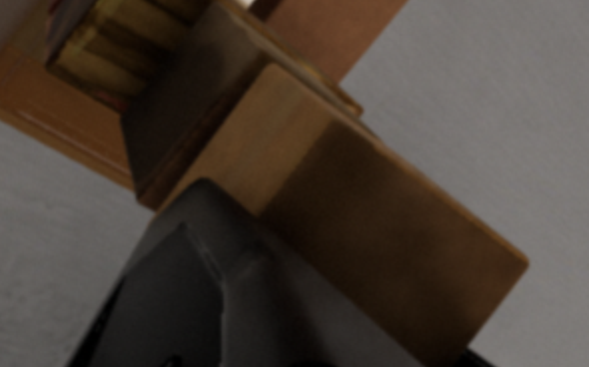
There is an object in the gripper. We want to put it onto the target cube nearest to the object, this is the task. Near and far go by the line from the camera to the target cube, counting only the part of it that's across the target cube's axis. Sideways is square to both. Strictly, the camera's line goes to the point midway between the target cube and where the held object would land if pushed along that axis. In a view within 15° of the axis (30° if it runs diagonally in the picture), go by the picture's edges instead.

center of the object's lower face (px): (287, 196)
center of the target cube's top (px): (269, 173)
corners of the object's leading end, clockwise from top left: (269, 58), (417, 168), (302, 319), (143, 226)
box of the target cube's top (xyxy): [132, 47, 390, 278]
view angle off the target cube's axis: 36.1°
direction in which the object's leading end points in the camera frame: [-0.23, -0.21, 0.95]
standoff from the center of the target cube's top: 6 mm
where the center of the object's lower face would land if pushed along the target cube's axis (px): (273, 174)
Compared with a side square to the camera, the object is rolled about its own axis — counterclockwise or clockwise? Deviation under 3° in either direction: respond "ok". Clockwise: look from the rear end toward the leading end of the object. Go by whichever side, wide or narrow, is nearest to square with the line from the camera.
counterclockwise
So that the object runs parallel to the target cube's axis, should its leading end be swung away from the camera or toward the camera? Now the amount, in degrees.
toward, 12.1°
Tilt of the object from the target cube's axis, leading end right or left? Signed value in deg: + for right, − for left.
1.0
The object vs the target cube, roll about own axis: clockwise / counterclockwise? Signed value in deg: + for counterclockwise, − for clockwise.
1.3
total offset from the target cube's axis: 1 mm
